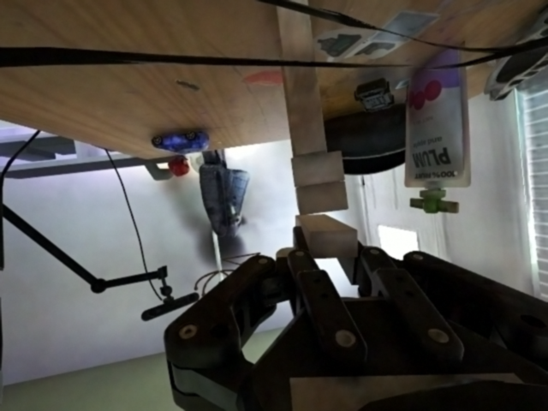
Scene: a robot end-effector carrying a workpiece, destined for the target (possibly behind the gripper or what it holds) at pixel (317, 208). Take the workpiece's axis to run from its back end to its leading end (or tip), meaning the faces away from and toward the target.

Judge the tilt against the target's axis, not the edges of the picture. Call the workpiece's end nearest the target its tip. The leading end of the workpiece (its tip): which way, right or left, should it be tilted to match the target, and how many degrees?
Left, 6°
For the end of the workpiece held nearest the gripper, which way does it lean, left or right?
left
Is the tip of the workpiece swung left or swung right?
It's swung right.
